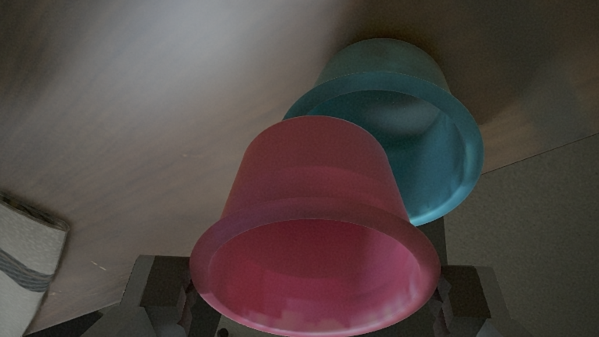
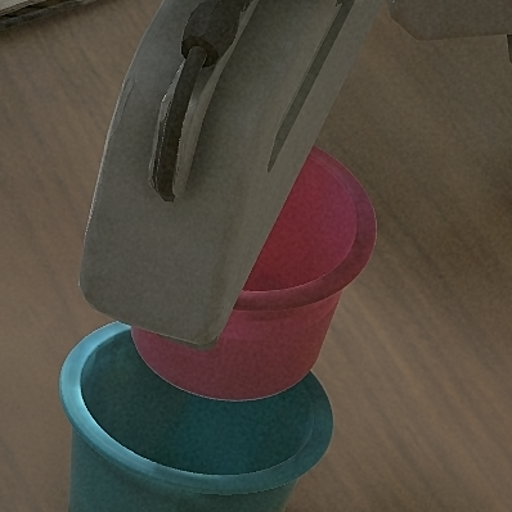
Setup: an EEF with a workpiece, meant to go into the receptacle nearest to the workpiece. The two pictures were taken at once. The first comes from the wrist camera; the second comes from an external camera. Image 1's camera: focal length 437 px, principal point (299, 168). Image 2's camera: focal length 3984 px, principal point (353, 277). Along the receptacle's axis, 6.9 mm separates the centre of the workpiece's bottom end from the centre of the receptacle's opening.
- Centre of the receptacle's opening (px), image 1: (374, 166)
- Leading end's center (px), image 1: (314, 171)
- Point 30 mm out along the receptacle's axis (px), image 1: (369, 229)
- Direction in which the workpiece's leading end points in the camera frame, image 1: [0.03, -0.70, 0.71]
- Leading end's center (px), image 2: (225, 334)
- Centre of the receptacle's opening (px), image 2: (198, 396)
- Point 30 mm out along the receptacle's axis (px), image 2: (218, 309)
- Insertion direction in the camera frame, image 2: [-0.20, 0.79, 0.58]
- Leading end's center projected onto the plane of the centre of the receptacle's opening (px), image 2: (220, 354)
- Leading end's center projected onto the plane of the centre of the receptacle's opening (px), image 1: (317, 158)
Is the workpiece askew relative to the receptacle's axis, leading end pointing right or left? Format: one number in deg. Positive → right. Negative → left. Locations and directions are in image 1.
-8
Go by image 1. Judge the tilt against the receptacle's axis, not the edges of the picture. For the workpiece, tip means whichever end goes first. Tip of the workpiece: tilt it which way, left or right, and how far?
8° to the right
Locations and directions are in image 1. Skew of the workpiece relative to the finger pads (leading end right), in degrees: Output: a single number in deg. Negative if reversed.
0
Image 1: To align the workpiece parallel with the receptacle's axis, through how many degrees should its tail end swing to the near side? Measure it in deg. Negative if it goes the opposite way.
2
